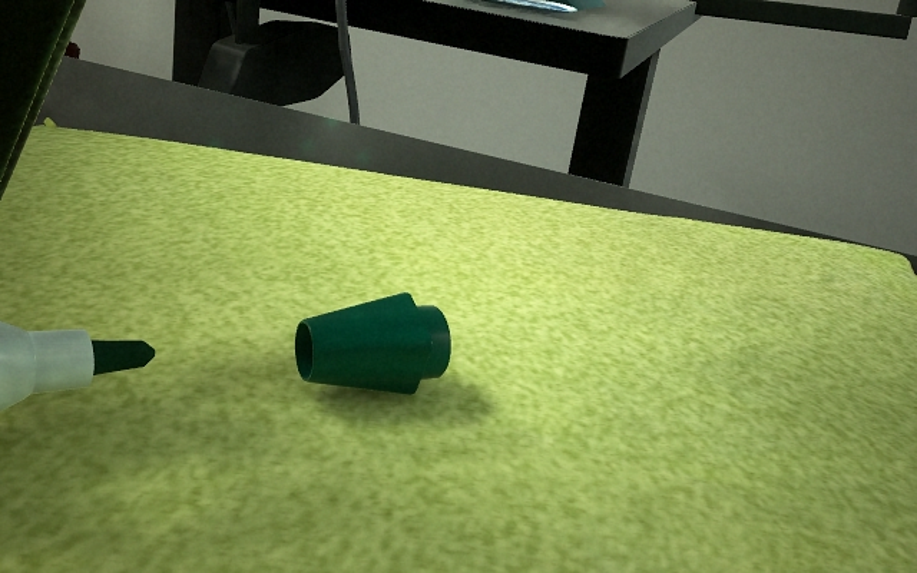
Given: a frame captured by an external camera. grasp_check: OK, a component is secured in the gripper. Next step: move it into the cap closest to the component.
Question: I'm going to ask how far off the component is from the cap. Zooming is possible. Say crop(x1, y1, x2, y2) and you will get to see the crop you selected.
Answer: crop(0, 110, 450, 560)
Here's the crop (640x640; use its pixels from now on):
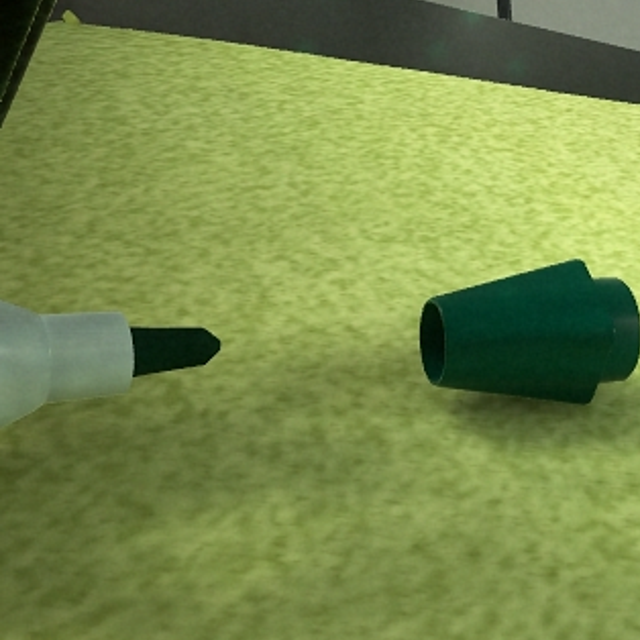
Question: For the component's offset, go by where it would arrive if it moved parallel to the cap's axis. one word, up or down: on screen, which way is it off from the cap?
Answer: up
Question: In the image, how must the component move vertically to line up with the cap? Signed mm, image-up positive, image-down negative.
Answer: -1.6 mm
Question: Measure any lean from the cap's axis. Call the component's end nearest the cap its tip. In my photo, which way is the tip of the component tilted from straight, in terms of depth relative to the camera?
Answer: Away from the camera
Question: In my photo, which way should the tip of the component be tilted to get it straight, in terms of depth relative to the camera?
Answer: Toward the camera
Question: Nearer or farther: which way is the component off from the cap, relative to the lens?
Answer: Nearer
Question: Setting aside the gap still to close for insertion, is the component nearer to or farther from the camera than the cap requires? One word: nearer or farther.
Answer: nearer
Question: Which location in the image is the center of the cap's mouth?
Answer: (432, 342)
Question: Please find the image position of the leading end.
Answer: (218, 344)
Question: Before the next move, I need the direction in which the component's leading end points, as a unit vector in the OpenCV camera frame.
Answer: [0.78, -0.04, 0.62]
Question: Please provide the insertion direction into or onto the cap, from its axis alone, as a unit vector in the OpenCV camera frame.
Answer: [0.89, -0.04, 0.46]
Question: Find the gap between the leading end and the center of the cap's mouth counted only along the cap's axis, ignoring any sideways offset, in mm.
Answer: 28.5 mm
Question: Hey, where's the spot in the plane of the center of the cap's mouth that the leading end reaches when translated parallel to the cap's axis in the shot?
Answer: (437, 330)
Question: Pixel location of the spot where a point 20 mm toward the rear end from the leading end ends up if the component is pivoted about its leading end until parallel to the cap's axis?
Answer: (44, 356)
